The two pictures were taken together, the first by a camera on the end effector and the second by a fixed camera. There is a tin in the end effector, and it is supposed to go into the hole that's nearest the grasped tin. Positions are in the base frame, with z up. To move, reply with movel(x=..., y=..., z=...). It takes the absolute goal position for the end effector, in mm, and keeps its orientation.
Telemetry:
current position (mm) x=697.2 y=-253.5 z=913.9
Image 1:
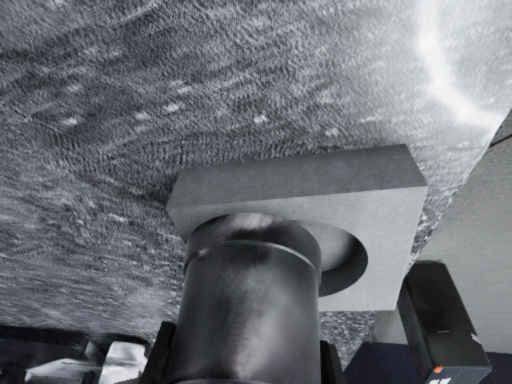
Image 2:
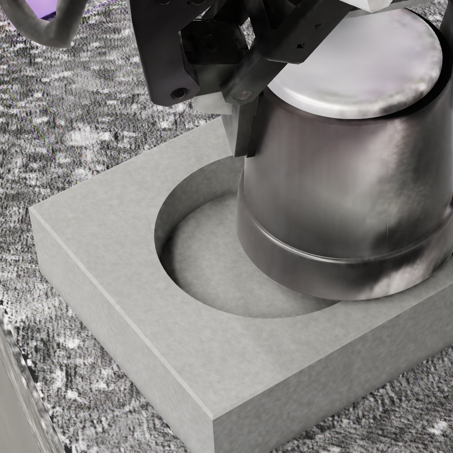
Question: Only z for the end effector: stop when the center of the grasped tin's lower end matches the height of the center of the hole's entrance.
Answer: movel(x=697.2, y=-253.5, z=913.6)

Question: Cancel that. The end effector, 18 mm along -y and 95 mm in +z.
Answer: movel(x=697.2, y=-271.5, z=1008.9)
